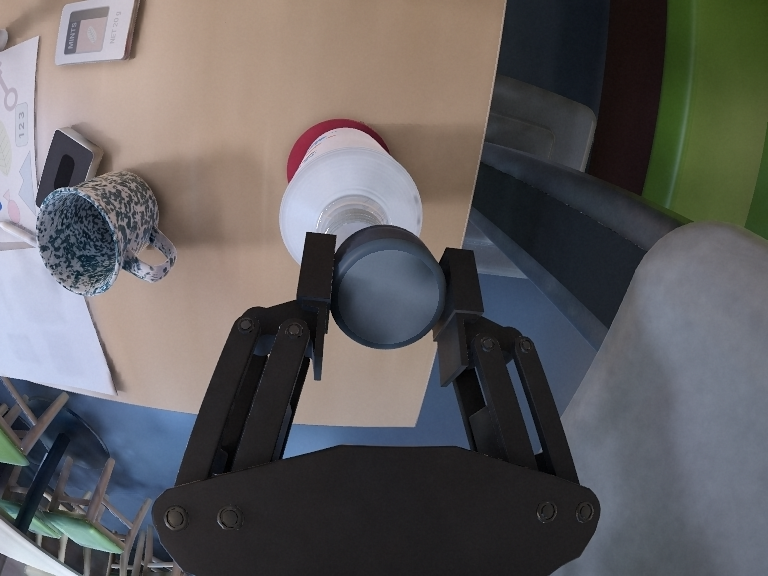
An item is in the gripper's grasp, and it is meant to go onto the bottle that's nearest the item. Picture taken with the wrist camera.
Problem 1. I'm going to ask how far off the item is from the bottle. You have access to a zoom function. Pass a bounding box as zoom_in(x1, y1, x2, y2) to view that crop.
zoom_in(250, 140, 480, 370)
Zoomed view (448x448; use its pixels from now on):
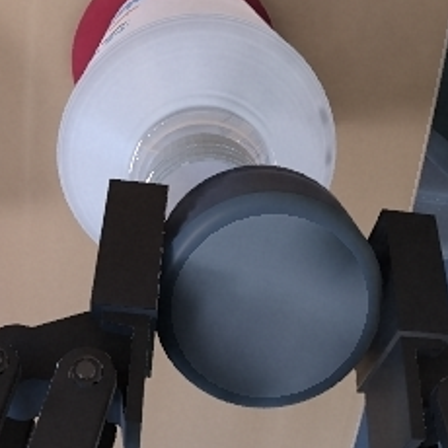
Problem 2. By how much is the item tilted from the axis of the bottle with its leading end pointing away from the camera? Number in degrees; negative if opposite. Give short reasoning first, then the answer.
If it were straight, the item would be seen about 27° from end-on
It's seen about 20° from end-on
Its back end leans 27 - 20 = 7° nearer to the camera, so its leading end points further from the camera
Answer: 7
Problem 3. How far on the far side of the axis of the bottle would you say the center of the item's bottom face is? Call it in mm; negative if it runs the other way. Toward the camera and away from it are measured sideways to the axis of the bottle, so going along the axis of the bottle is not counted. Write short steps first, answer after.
Leading end at (257, 265), bottle at (207, 217)
Gap along the axis ≈ 28.9 mm
Pushed straight on, it lands at (239, 196)
Its miss has a component of 14.7 px nearer to the camera
Scale that way ≈ 4.96 px/mm
Offset = 14.7 / 4.96 = 3.0 mm
Answer: -3.0
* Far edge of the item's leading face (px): (275, 355)
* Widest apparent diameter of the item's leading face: 204 px
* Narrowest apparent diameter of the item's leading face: 191 px
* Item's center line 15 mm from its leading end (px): (268, 302)
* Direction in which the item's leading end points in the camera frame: [-0.10, -0.36, 0.93]
